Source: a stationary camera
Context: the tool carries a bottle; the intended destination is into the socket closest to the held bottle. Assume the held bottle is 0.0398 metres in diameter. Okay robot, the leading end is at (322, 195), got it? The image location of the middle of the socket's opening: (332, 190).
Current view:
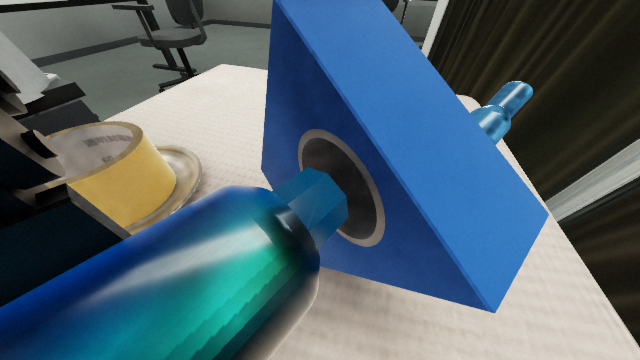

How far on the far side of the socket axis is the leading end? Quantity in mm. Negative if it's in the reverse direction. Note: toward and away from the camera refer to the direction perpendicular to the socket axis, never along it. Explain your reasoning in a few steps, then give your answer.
Leading end at (322, 195), socket at (332, 190)
Gap along the axis ≈ 6.8 mm
Pushed straight in, it lands at (337, 187)
Its miss has a component of 5.7 px to the near side
Scale that way ≈ 1.22 px/mm
Offset = 5.7 / 1.22 = 4.7 mm
Answer: -4.7

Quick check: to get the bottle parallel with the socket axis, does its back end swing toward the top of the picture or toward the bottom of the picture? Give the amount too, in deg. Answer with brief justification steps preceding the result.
Leading end at (322, 195)
50 mm back along its center line: (167, 325)
If it were straight, that would be at (161, 291)
The difference has a component of 30.1 px toward the bottom of the picture
At about 4.45 px/mm, that's 30.1 / 4.45 = 6.8 mm
Its back end leans asin(6.8 / 50) = 8° that way, so its leading end points toward the top of the picture
Answer: 8 deg up

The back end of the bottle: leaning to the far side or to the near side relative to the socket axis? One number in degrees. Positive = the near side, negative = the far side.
8
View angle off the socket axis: 63 deg
